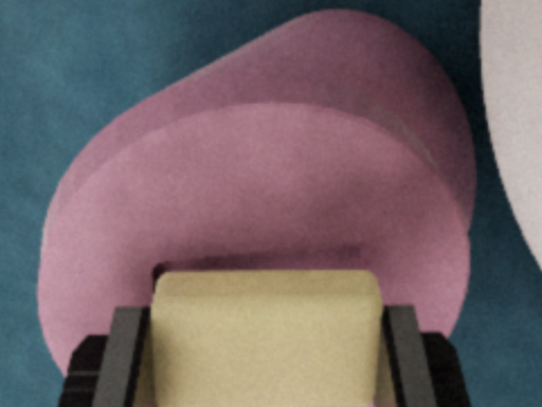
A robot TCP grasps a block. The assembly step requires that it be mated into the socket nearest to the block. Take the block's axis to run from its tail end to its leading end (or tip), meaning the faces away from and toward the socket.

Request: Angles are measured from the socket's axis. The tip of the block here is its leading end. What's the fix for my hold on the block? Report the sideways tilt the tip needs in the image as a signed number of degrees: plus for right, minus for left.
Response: -6.1°

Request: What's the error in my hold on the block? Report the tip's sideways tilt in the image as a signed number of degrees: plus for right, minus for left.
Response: 6.1°

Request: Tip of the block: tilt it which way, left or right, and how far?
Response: 6.1° to the left

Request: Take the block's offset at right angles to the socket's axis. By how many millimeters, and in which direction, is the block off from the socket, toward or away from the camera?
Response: 3.0 mm toward the camera

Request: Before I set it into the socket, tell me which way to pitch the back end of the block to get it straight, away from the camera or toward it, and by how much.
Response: Away from the camera by 11.6°

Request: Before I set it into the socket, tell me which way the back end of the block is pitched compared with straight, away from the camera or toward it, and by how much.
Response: Toward the camera by 11.6°
